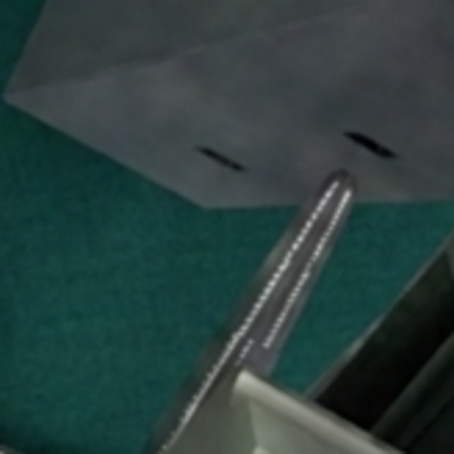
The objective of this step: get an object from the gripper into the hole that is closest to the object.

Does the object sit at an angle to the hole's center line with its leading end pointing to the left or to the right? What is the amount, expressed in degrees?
right, 7°
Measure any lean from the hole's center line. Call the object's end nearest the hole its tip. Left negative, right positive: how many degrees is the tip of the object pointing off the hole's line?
7°
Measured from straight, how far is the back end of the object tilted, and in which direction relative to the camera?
8°, away from the camera
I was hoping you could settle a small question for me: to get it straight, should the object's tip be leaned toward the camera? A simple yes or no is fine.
No
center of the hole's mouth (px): [370, 144]
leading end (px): [348, 172]
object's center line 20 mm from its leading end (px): [249, 340]
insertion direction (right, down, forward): [0.40, -0.91, 0.10]
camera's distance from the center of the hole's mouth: 19.1 cm
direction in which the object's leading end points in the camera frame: [0.51, -0.86, -0.03]
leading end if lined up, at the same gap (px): [354, 180]
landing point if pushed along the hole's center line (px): [364, 136]
